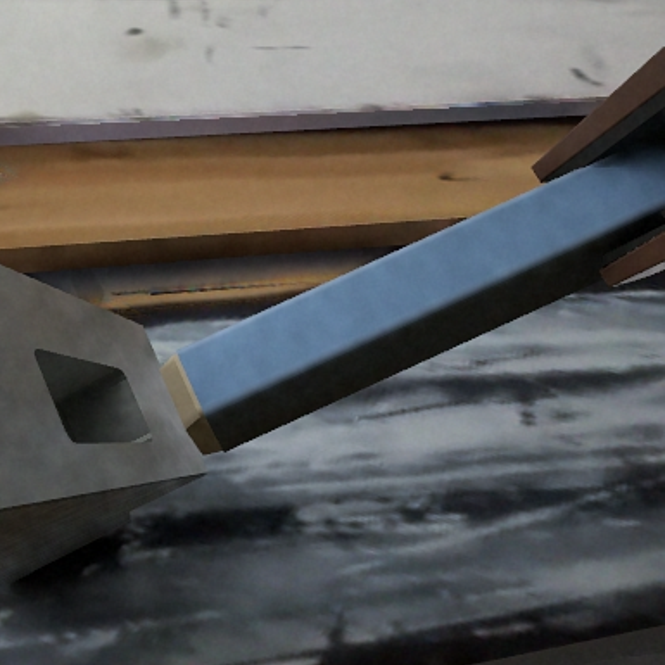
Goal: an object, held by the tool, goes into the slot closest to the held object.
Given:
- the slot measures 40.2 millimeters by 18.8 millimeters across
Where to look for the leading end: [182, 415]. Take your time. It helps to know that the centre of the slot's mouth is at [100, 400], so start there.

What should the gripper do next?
Tilt the object's back end 3 degrees toward the top of the picture and 13 degrees nearer to the camera, pivoting on its leading end. Twist it 8 degrees anticlockwise, as seen from its back end. Shift the object 10.9 mm toward the top of the picture and 22.3 mm nearer to the camera. Then slide it straight in.
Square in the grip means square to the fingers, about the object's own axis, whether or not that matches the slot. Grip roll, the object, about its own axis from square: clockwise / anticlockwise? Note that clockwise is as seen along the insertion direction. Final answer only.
clockwise
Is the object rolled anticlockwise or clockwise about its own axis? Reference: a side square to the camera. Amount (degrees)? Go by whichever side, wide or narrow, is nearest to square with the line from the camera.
18 degrees clockwise
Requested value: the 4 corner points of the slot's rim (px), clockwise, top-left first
[30, 346], [123, 369], [154, 442], [70, 443]
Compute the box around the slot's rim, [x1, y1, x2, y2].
[30, 346, 154, 443]
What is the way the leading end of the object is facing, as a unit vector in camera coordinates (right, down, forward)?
[-0.91, 0.41, -0.03]
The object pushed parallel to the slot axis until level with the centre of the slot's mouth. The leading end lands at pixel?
[155, 429]
